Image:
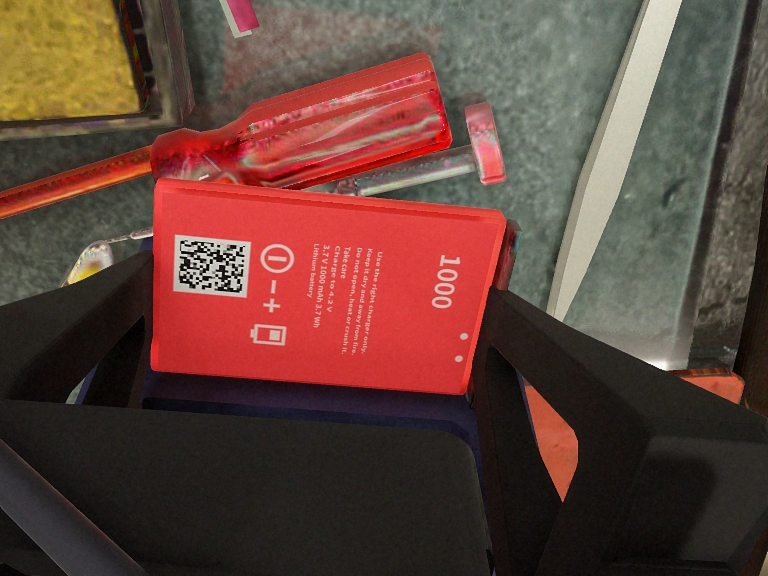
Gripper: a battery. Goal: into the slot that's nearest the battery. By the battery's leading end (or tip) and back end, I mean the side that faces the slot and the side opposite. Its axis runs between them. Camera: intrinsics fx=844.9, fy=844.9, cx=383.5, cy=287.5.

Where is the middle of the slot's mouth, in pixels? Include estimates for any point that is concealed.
[309, 421]
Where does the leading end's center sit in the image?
[318, 383]
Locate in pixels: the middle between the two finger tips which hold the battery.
[321, 293]
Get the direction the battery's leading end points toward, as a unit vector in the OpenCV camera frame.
[-0.14, 0.87, 0.47]
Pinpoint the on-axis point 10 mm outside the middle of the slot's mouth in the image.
[314, 386]
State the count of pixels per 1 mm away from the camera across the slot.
3.3
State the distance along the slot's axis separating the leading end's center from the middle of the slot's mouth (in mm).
7.3 mm
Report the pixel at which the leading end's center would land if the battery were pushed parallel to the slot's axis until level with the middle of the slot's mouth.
[314, 408]
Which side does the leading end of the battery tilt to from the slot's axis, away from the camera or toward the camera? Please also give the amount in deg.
toward, 6 deg
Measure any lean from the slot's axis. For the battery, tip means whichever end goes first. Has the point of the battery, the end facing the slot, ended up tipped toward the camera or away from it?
Toward the camera
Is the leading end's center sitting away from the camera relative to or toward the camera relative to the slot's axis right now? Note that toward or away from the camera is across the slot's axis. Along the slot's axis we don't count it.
away
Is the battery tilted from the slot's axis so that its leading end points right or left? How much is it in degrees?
right, 1 deg
